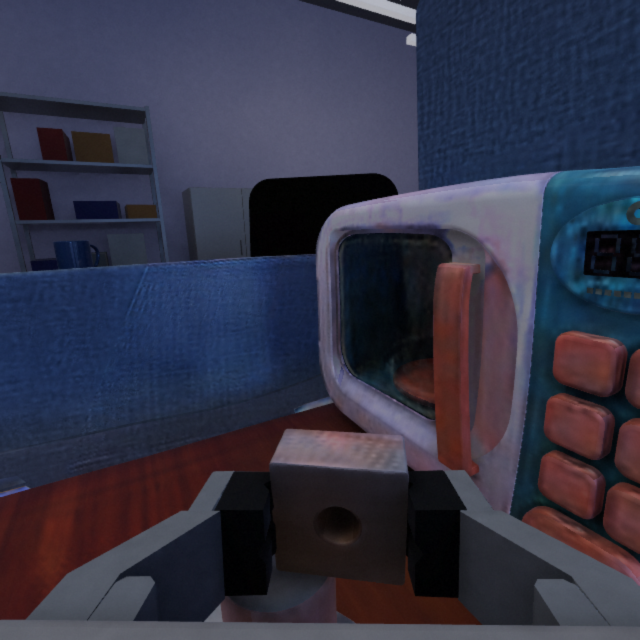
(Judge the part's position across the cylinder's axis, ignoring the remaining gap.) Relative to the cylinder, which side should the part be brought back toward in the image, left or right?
Left

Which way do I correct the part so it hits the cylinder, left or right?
left

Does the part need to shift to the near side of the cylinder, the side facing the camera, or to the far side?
far

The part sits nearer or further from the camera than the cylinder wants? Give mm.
Nearer, 2.0 mm.

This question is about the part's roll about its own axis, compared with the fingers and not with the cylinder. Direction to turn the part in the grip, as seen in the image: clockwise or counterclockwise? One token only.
counterclockwise

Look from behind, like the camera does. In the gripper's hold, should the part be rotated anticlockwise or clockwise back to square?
It should be rotated anticlockwise by 7.1 degrees.
